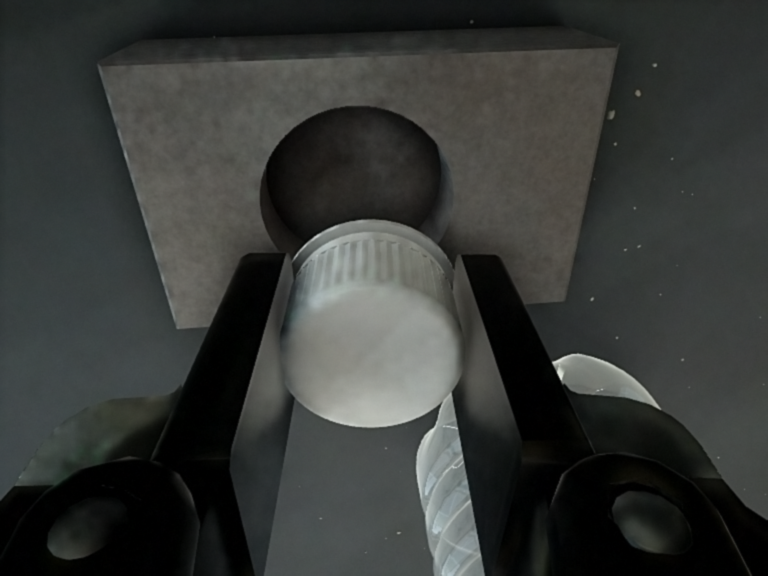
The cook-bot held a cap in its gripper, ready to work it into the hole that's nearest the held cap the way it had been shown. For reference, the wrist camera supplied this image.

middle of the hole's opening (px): [358, 205]
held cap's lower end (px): [371, 296]
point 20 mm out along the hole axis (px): [367, 276]
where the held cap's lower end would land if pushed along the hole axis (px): [369, 285]
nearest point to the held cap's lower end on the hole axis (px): [359, 213]
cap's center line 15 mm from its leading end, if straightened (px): [379, 358]
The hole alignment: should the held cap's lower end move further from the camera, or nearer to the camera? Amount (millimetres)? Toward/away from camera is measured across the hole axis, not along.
nearer, 14.4 mm
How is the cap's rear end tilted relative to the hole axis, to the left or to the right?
left
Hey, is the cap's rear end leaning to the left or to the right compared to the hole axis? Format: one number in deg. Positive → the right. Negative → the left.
-4
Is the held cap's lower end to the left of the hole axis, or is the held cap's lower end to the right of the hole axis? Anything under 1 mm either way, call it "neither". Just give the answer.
neither
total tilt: 4°
